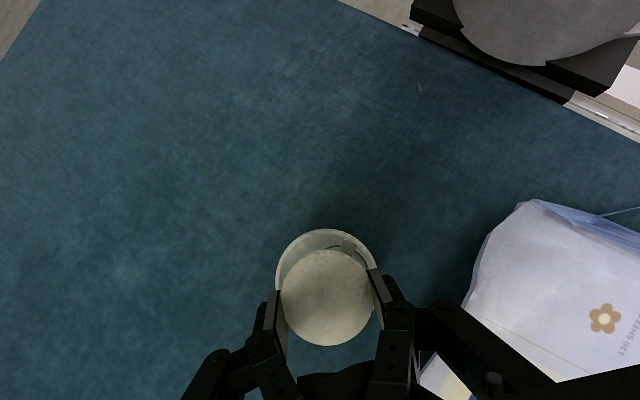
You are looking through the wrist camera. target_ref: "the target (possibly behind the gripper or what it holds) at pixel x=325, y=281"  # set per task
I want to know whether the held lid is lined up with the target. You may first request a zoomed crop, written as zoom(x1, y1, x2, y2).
zoom(250, 220, 430, 400)
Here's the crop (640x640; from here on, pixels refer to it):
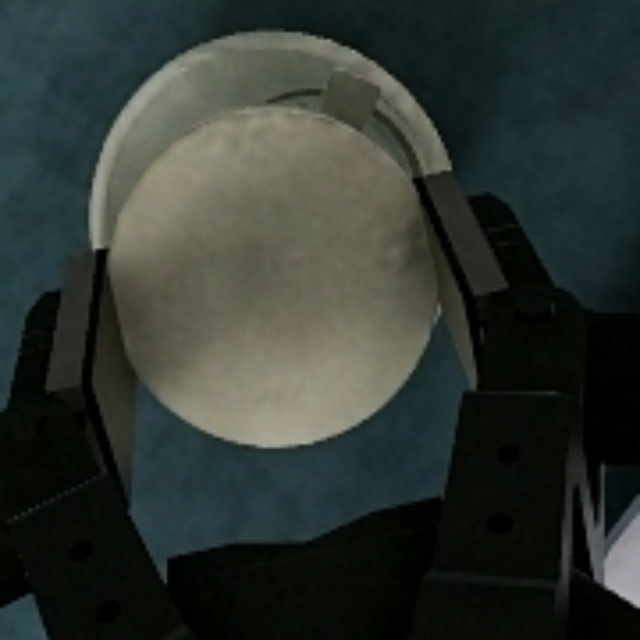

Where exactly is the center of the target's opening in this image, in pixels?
[268, 220]

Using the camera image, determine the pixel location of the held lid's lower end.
[271, 250]

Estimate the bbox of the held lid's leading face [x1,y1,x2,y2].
[124, 102, 419, 400]

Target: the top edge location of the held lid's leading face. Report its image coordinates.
[271, 101]

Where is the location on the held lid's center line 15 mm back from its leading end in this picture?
[273, 271]

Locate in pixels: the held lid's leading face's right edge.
[420, 249]

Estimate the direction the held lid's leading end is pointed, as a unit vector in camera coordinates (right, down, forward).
[0.01, 0.05, 1.00]

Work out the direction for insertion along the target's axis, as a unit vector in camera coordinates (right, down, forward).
[0.17, 0.12, 0.98]

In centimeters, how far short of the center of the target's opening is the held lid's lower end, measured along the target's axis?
Unclear when looking along the axis: roughly 1.40 to 3.80 cm. A side view would help.

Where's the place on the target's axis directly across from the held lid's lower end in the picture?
[253, 232]

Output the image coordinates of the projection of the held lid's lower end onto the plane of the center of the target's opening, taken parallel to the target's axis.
[285, 236]

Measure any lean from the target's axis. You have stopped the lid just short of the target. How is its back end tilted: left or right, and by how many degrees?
Right, 9.6°

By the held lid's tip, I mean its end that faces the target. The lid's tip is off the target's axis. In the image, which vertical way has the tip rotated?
Up

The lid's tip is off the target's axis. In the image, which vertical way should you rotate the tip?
Down

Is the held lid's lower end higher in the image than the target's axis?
No

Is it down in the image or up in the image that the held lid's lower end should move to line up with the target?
Up
